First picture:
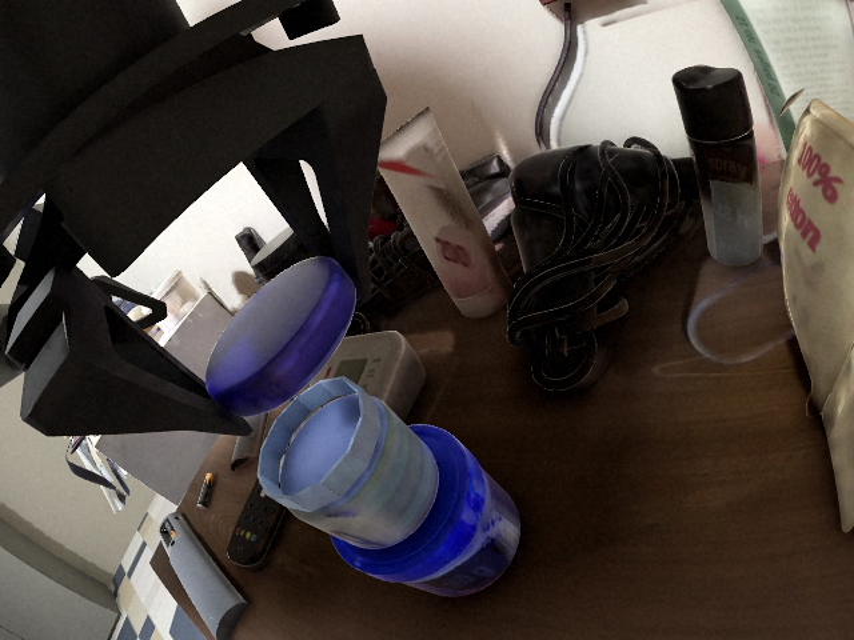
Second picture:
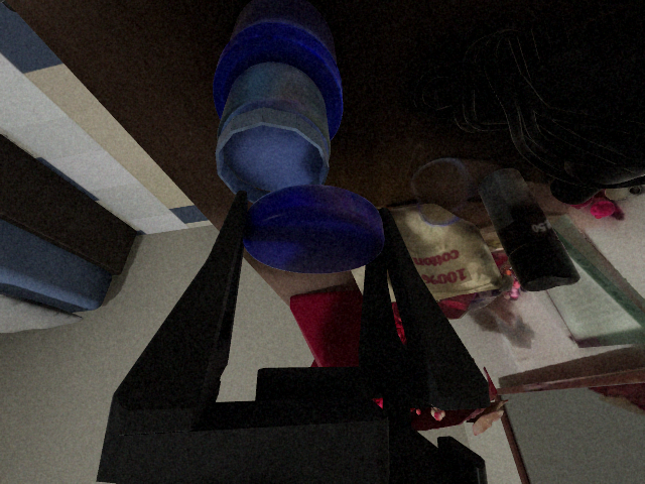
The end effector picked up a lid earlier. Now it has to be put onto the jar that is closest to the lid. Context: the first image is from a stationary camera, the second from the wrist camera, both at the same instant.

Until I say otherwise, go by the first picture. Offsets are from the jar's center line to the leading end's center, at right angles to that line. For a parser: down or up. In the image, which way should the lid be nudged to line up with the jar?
down
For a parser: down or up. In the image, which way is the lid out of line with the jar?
up
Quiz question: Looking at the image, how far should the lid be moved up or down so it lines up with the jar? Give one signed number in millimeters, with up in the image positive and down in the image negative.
-19.2 mm
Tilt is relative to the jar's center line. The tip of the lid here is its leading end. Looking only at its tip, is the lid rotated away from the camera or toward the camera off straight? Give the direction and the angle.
Away from the camera, 4°
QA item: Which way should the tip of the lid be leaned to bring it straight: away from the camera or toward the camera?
The tip should be leaned 4° toward the camera.
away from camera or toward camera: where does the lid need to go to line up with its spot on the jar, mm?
away from camera, 1.1 mm
